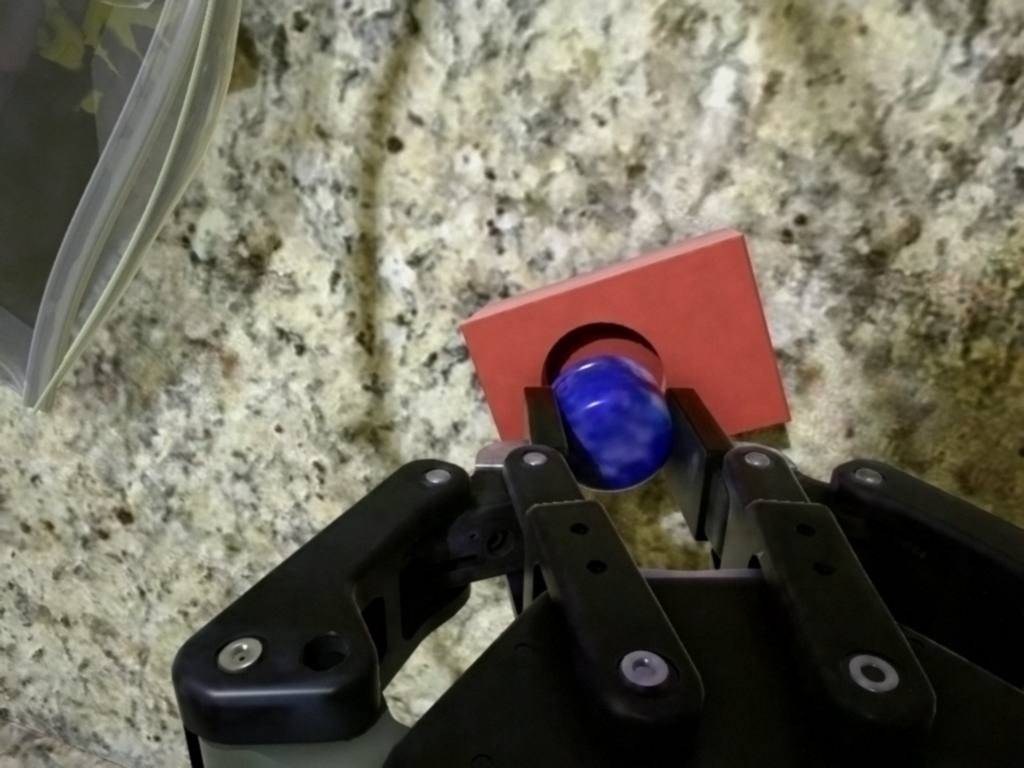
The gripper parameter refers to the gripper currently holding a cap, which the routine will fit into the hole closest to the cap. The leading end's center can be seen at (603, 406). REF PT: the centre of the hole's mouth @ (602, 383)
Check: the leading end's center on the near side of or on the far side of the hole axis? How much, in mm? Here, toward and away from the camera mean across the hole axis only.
3 mm to the far side

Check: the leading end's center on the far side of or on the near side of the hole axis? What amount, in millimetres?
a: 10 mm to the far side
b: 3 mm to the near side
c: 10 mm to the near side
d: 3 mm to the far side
d

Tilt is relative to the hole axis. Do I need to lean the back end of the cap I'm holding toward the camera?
Yes.

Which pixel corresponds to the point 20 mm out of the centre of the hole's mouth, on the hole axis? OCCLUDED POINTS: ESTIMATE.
(598, 405)

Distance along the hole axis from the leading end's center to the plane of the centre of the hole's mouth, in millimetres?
10 mm

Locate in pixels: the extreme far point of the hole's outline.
(593, 440)

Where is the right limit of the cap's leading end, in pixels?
(660, 408)

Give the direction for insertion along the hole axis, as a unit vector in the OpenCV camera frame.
[0.17, -0.27, 0.95]

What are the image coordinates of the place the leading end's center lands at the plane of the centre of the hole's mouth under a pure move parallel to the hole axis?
(604, 395)

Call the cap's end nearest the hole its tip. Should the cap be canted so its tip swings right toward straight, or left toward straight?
Right

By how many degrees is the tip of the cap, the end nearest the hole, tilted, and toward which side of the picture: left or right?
12° to the left

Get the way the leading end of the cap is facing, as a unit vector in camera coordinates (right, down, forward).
[-0.02, -0.51, 0.86]

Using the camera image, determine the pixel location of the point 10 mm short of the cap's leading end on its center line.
(608, 427)

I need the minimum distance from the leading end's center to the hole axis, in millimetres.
4
